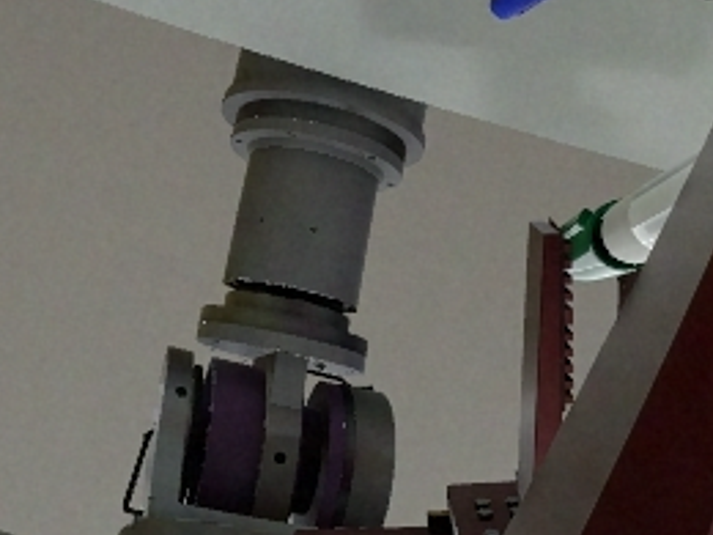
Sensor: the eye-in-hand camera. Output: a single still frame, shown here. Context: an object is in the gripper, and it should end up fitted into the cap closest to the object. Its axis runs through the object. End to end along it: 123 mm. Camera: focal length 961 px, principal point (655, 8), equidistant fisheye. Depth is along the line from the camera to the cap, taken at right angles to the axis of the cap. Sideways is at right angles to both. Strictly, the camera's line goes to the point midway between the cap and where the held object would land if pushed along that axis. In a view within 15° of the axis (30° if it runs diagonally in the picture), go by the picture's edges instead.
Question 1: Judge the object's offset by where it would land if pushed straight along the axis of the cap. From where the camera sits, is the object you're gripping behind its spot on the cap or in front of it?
In front
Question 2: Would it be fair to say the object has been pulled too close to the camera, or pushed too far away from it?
pulled
